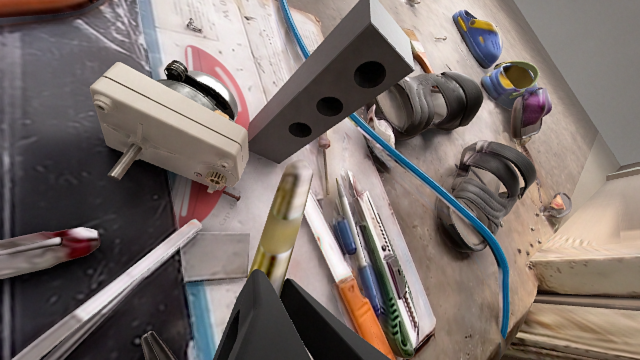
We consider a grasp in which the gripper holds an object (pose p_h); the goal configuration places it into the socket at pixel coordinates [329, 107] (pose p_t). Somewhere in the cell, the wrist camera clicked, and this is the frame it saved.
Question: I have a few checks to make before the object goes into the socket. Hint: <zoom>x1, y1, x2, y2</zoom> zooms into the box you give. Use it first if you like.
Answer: <zoom>130, 10, 420, 300</zoom>
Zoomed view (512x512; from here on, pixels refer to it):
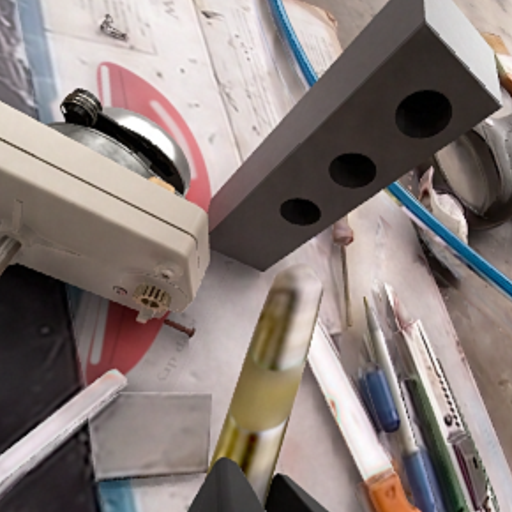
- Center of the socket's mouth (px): [352, 171]
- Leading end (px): [303, 268]
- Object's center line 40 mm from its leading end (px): [259, 412]
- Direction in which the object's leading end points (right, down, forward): [0.22, -0.87, 0.44]
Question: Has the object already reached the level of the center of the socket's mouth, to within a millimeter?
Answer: No
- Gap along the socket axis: 43.9 mm
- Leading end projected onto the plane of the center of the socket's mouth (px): [317, 153]
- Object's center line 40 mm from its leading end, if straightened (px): [285, 416]
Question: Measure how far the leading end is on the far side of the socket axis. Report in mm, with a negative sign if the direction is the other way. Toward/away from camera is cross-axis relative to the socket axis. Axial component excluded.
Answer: -6.4
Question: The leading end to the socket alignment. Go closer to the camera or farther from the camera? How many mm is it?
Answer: Farther, 6.4 mm
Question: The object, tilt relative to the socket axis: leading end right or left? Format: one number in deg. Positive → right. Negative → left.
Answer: 9
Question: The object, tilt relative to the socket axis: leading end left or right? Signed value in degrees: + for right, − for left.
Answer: 9
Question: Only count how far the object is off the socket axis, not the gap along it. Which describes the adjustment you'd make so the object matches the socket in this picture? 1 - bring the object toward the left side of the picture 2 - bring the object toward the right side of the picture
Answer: 2
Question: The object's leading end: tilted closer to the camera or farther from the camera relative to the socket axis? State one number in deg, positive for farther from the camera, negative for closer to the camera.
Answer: -1
